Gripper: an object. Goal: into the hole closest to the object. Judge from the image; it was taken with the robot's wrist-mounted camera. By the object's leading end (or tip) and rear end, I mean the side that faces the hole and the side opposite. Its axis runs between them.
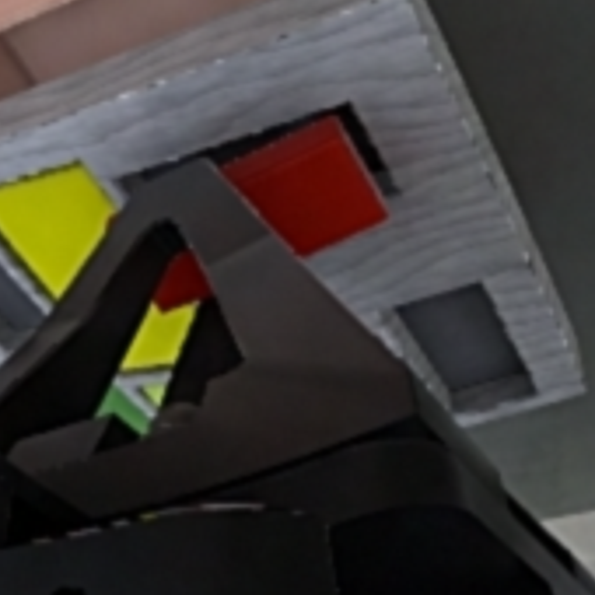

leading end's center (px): (243, 208)
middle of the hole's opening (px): (252, 190)
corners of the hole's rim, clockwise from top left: (111, 179), (348, 101), (401, 195), (174, 260)
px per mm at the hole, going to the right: 5.8
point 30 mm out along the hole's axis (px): (227, 323)
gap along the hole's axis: 5.2 mm
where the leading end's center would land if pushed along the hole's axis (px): (247, 188)
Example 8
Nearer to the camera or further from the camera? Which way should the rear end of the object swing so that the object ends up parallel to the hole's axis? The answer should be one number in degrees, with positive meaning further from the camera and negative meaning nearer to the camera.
8.6
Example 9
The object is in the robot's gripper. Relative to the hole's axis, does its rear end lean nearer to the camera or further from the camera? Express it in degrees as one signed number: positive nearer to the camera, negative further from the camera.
8.6
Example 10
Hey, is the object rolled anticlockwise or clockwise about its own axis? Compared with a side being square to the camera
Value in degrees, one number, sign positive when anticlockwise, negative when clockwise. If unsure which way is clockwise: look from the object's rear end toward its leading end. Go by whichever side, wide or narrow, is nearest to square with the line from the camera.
26.7
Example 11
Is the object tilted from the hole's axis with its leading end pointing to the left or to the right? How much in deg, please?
7.8° left
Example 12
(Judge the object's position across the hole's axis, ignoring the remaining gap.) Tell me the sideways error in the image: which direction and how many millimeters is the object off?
Left, 0.9 mm
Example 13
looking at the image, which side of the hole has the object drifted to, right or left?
left
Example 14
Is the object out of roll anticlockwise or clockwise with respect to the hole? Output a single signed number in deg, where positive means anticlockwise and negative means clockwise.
0.6
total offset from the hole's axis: 1.0 mm
